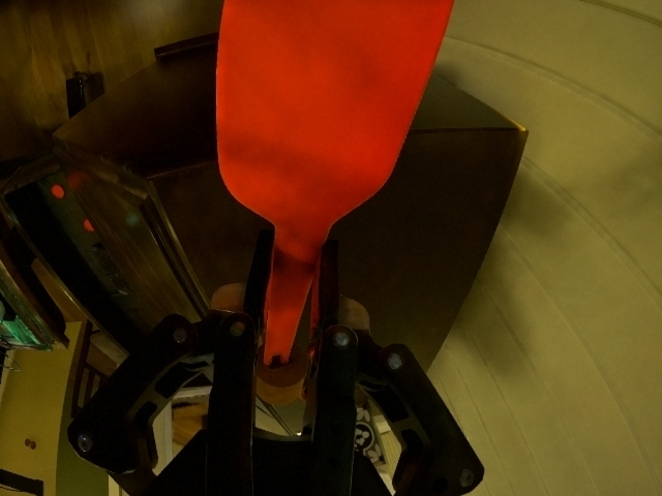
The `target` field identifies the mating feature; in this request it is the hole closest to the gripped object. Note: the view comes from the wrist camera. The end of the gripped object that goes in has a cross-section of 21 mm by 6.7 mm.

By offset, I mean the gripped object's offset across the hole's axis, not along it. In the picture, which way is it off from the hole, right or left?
left

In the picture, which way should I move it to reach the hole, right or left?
right

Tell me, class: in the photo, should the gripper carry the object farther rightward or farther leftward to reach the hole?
It should carry it farther rightward.

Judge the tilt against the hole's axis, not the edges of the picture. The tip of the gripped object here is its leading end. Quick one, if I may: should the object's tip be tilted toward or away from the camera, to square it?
Toward

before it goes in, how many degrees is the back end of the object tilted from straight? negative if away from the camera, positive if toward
+9°

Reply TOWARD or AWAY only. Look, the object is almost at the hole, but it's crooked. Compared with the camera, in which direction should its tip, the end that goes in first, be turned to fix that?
TOWARD

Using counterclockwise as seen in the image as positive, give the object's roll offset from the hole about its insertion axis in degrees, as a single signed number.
-14

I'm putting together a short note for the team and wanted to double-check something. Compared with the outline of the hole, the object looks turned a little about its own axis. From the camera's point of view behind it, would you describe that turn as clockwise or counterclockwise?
Clockwise
